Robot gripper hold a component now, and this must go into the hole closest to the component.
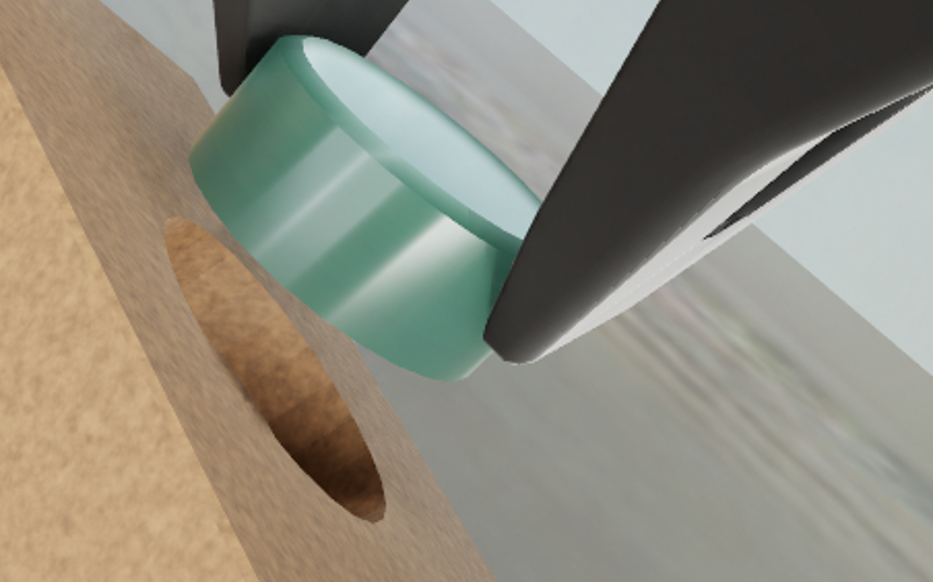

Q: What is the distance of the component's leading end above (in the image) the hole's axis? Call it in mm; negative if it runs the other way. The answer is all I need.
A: +5.0
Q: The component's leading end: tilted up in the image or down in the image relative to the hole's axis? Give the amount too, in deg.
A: 13° down
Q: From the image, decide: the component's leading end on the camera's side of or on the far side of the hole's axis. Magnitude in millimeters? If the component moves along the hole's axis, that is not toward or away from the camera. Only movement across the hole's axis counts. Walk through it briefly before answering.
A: Leading end at x=329, y=253, hole at x=276, y=363
Gap along the axis ≈ 8.9 mm
Pushed straight in, it lands at x=238, y=314
Its miss has a component of 3.3 px towards the camera
Scale that way ≈ 2.76 px/mm
Offset = 3.3 / 2.76 = 1.2 mm
So: 1.2 mm to the camera's side
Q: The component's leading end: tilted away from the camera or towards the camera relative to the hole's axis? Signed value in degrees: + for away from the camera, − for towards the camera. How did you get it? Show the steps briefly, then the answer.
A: If it were straight, the component would be seen about 81° from end-on
It's seen about 74° from end-on
Its rear end leans 81 - 74 = 7° towards the camera, so its leading end points away from the camera
So: +7
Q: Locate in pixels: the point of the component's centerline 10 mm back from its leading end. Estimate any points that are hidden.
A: x=416, y=159
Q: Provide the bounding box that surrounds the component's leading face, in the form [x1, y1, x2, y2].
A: [188, 139, 471, 382]
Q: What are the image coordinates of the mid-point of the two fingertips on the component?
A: x=409, y=196
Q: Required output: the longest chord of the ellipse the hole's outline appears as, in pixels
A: 369
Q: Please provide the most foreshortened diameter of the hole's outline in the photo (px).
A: 83
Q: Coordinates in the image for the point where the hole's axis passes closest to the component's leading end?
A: x=369, y=303
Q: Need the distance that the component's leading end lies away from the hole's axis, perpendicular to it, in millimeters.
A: 5.2
